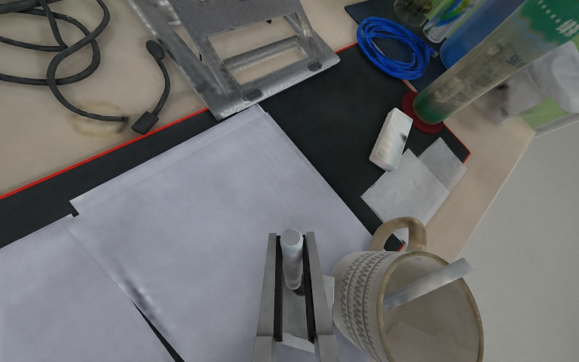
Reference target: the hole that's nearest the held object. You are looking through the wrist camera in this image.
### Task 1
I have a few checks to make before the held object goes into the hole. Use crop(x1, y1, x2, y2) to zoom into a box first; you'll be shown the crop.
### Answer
crop(240, 230, 340, 330)
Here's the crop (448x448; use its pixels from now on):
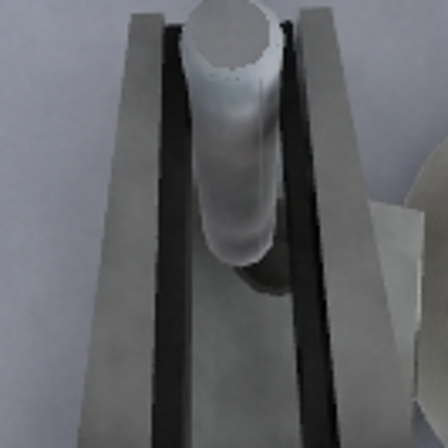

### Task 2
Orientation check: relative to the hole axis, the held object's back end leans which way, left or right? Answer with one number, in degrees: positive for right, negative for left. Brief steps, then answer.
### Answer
Leading end at (239, 230)
50 mm back along its center line: (234, 100)
If it were straight, that would be at (237, 69)
The difference has a component of 1.8 px left
At about 7.71 px/mm, that's 1.8 / 7.71 = 0.2 mm
Its back end leans asin(0.2 / 50) = 0° that way
Final answer: 0

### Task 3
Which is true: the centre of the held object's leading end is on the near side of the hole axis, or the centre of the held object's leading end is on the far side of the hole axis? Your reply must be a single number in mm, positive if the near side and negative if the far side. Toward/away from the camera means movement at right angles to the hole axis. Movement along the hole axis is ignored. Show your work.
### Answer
Leading end at (239, 230), hole at (275, 244)
Gap along the axis ≈ 10.8 mm
Pushed straight in, it lands at (239, 256)
Its miss has a component of 13.6 px to the near side
Scale that way ≈ 5.96 px/mm
Offset = 13.6 / 5.96 = 2.3 mm
Final answer: +2.3

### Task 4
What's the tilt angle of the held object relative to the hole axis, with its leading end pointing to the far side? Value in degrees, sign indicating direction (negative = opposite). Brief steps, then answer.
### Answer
If it were straight, the held object would be seen about 22° from end-on
It's seen about 17° from end-on
Its back end leans 22 - 17 = 5° to the near side, so its leading end points to the far side
Final answer: +5

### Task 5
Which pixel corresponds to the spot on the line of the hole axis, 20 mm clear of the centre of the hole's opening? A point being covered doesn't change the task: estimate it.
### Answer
(278, 194)

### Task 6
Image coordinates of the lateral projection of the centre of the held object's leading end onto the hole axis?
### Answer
(276, 218)

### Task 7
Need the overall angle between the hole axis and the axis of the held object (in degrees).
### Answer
5°
